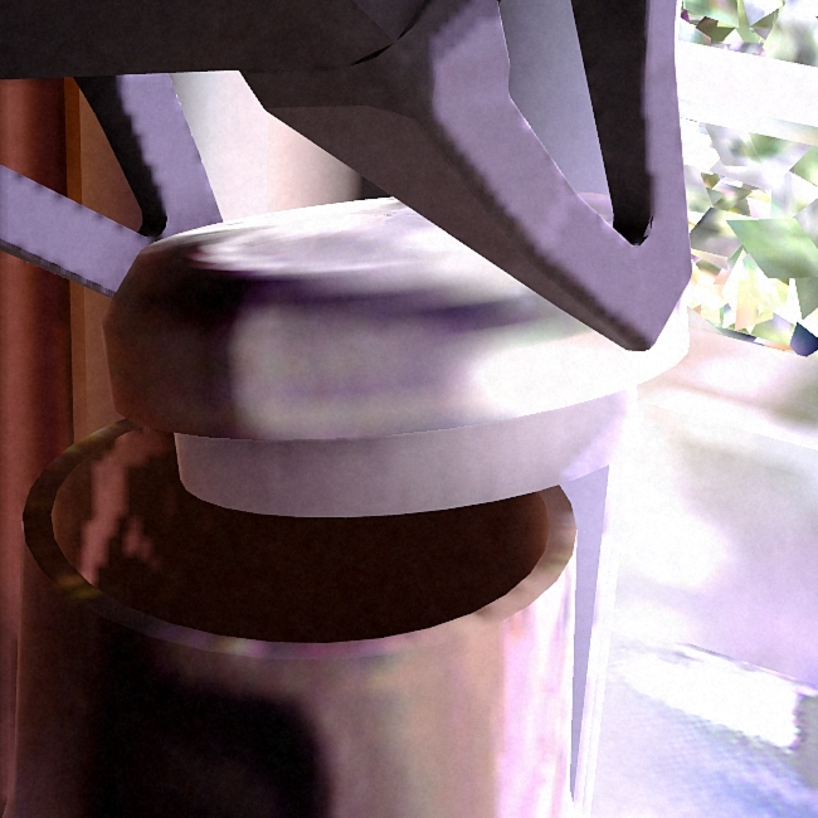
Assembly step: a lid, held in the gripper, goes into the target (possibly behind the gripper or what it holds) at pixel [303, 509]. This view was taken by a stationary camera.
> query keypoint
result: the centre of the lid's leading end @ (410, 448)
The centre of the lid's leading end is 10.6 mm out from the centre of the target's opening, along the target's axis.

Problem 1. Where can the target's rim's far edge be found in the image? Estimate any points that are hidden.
(313, 401)

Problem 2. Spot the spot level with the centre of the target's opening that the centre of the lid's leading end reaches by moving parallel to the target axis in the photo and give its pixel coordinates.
(406, 512)

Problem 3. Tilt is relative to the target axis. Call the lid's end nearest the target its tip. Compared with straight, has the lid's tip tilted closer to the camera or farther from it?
Closer to the camera.

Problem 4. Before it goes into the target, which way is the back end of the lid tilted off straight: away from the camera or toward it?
The back end is tilted 12.5° away from the camera.

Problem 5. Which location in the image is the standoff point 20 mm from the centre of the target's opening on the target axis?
(307, 385)

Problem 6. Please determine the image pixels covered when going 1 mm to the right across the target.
6.9

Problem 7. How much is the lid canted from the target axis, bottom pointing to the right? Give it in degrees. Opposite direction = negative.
8.5

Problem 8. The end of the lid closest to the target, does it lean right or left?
It leans right.

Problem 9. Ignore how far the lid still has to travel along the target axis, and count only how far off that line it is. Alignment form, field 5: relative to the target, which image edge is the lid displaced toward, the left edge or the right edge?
Right edge

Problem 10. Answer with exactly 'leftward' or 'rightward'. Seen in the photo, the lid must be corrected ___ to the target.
leftward

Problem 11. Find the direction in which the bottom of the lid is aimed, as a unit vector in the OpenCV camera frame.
[0.09, 0.97, 0.24]

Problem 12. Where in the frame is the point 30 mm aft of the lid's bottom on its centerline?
(388, 242)

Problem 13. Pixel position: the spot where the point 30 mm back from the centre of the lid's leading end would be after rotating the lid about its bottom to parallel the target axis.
(421, 254)

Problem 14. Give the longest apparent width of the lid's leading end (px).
460 px

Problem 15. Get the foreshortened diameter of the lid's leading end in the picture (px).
115 px
